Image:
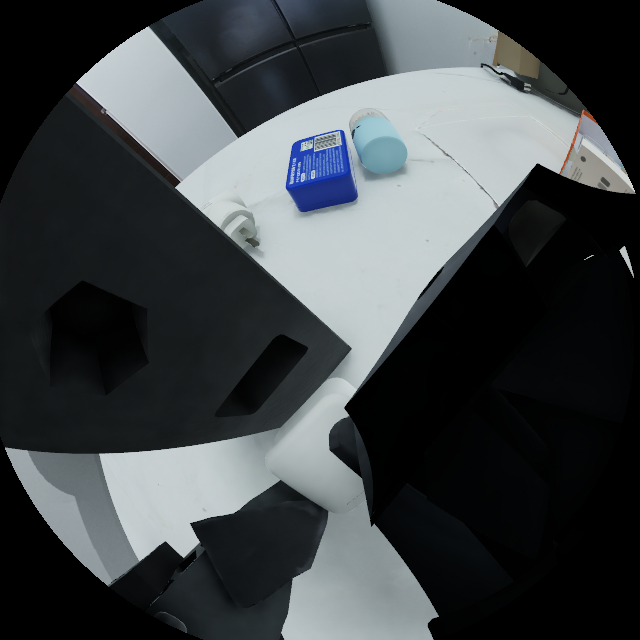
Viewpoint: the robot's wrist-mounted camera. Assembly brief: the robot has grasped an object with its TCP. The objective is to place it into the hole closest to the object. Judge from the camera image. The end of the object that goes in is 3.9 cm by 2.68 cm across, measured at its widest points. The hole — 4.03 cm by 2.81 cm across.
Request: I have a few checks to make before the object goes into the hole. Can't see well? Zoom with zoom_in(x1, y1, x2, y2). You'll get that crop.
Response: zoom_in(180, 270, 410, 500)
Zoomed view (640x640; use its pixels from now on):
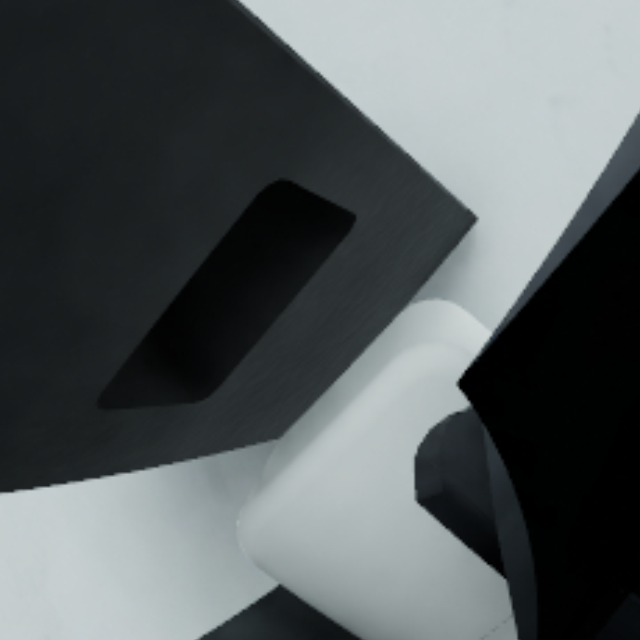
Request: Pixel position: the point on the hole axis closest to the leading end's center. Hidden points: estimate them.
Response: (323, 406)
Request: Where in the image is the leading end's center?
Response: (328, 404)
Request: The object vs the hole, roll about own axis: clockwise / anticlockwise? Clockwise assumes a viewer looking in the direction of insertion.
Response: Anticlockwise
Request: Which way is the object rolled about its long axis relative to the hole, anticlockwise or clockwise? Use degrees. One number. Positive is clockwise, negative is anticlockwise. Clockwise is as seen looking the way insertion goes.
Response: -2
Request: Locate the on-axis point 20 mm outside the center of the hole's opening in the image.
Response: (331, 415)
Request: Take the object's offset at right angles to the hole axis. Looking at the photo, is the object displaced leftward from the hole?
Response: No
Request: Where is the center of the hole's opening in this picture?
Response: (233, 309)
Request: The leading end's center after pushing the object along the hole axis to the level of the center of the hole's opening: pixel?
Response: (238, 307)
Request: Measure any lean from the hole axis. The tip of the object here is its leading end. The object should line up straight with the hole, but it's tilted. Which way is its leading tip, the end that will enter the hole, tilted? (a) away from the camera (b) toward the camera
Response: b
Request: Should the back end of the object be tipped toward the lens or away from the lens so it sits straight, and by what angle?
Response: Toward the lens, 21°
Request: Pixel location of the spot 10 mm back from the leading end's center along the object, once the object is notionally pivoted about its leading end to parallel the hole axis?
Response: (382, 458)
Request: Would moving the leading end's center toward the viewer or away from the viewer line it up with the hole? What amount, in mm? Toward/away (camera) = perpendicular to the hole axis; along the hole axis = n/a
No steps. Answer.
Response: 0.7 mm toward
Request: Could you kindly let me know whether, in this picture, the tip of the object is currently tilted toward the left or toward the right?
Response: The tip is tilted toward the left.
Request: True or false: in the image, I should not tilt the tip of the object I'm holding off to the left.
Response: True
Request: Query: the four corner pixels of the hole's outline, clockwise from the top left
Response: (274, 172), (362, 216), (206, 401), (87, 411)
